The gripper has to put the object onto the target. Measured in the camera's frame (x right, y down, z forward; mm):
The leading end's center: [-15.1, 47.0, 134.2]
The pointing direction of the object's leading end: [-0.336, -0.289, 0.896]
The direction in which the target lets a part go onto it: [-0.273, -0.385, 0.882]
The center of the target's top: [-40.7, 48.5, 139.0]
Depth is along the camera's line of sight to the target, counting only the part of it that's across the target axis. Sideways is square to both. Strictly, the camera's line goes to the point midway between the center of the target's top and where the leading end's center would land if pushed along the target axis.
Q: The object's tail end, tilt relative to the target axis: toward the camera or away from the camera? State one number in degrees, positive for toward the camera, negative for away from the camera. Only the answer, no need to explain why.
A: 5
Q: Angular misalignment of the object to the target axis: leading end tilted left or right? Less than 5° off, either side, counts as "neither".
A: neither
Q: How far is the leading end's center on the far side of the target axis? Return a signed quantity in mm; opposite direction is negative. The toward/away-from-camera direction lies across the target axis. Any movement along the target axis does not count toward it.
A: -2.8
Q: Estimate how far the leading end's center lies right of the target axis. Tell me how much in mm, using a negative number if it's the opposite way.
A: 23.7
